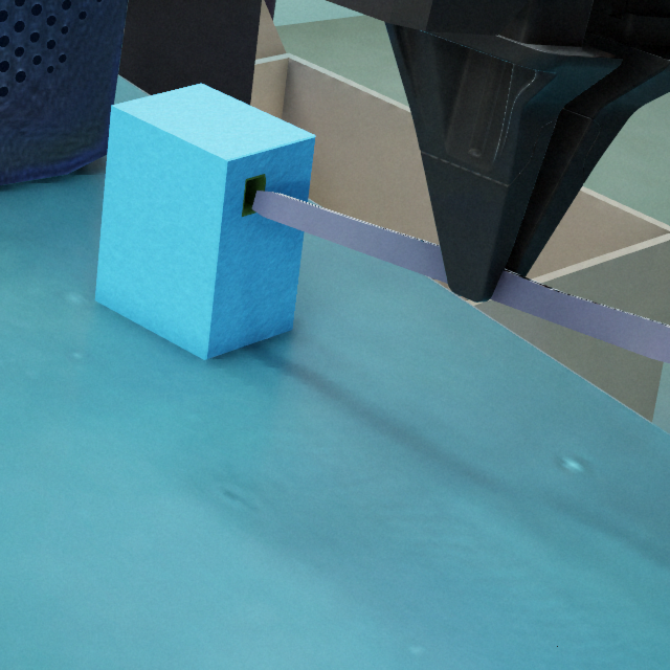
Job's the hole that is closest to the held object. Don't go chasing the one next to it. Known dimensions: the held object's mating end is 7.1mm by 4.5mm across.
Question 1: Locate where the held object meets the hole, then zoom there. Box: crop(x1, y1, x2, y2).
crop(230, 170, 340, 280)
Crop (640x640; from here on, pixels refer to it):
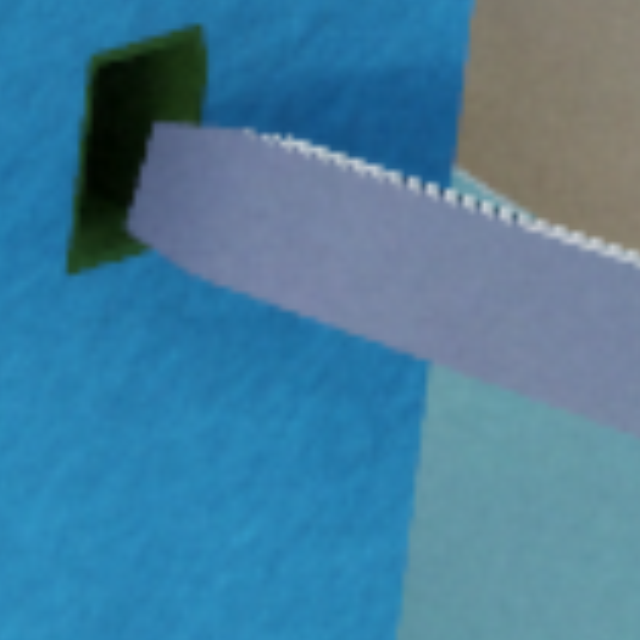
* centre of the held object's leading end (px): (168, 181)
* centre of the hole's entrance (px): (139, 148)
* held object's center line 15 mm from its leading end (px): (410, 267)
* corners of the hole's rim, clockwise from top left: (95, 66), (204, 35), (182, 229), (74, 261)
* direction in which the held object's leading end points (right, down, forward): [-0.74, -0.29, 0.60]
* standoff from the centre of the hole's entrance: 2 mm
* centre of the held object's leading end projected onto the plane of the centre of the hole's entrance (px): (129, 162)
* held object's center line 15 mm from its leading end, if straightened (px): (403, 295)
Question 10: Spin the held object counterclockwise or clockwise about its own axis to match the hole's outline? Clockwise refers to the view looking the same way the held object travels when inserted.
counterclockwise
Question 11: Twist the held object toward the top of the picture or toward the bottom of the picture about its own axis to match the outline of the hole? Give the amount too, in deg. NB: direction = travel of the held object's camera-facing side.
19 deg down
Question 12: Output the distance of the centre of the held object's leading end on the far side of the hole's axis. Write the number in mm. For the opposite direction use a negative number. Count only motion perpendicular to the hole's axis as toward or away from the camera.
0
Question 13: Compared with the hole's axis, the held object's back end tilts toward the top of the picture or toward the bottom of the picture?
up
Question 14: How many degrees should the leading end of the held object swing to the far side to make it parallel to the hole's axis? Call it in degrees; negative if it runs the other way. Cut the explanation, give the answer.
-1
